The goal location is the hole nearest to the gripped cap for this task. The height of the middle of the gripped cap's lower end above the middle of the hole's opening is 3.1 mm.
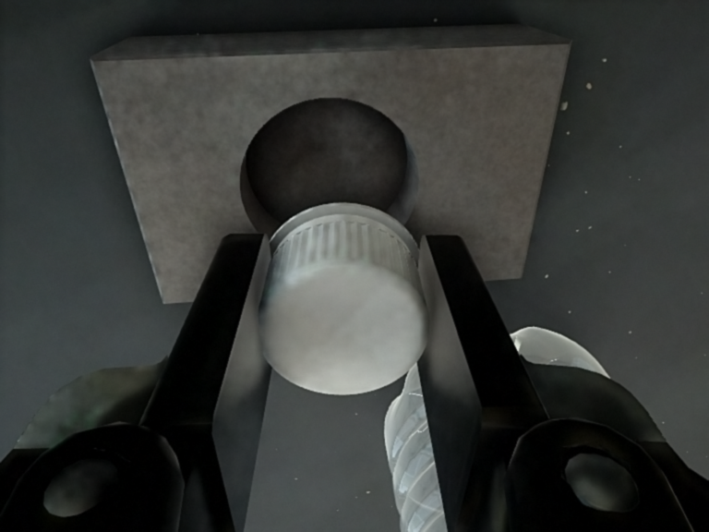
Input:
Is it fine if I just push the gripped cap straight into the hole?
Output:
Not yet. Swing the gripped cap's rear end 4° right, pivoting on its leading end. Shift the gripped cap 14.4 mm toward the camera. Then slide it straight in.
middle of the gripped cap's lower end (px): (342, 273)
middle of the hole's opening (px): (330, 189)
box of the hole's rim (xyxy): [239, 97, 418, 264]
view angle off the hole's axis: 24°
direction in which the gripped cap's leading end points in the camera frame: [-0.02, -0.55, 0.83]
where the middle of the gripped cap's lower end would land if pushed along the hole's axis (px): (341, 263)
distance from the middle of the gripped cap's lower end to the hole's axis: 14.4 mm
